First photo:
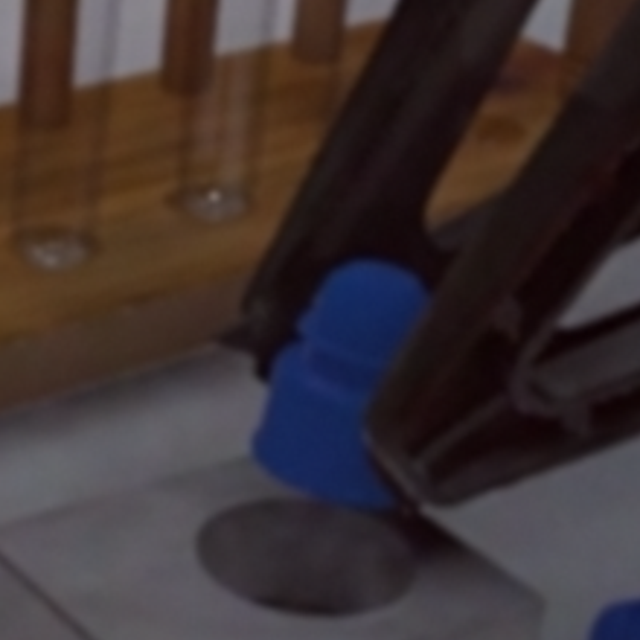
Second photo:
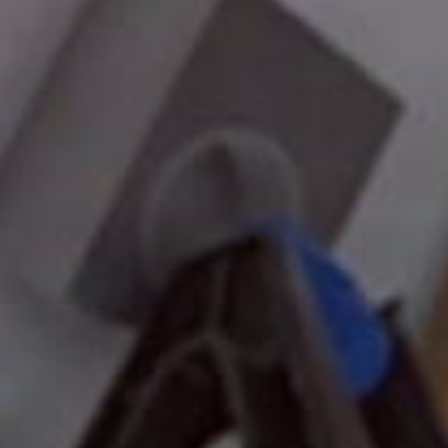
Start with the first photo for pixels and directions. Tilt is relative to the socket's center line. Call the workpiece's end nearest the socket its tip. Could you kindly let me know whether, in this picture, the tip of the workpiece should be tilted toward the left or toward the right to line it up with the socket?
The tip should be tilted toward the right.

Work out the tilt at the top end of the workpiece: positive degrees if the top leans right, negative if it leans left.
+7°

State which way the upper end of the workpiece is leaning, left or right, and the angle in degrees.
Right, 7 degrees

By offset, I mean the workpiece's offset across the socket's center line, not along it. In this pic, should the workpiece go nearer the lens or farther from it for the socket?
Nearer

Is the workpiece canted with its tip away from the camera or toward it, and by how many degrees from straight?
Tip toward the camera, 5°

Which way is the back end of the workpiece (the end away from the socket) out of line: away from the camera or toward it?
Away from the camera

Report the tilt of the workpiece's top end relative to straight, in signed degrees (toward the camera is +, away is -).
-5°

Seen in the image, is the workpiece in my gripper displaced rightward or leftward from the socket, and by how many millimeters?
Rightward, 1.5 mm
